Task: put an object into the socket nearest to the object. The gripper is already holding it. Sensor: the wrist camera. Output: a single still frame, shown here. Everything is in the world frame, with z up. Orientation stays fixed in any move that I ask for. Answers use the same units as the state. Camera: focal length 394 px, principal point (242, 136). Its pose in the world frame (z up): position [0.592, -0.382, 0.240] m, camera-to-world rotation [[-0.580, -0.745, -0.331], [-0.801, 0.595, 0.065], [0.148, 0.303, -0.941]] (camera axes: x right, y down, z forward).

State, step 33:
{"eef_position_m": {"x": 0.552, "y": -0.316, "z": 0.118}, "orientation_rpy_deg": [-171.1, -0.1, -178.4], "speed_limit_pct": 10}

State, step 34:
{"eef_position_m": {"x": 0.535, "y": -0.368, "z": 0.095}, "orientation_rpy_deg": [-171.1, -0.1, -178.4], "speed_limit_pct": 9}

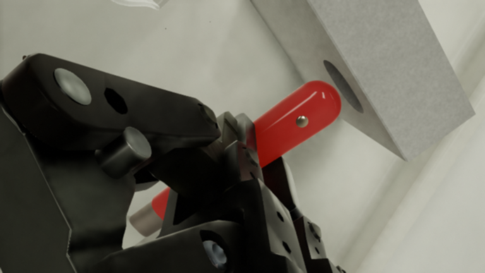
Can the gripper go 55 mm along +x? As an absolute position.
{"x": 0.590, "y": -0.368, "z": 0.095}

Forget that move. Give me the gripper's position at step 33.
{"x": 0.552, "y": -0.316, "z": 0.118}

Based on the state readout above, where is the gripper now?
{"x": 0.535, "y": -0.368, "z": 0.095}
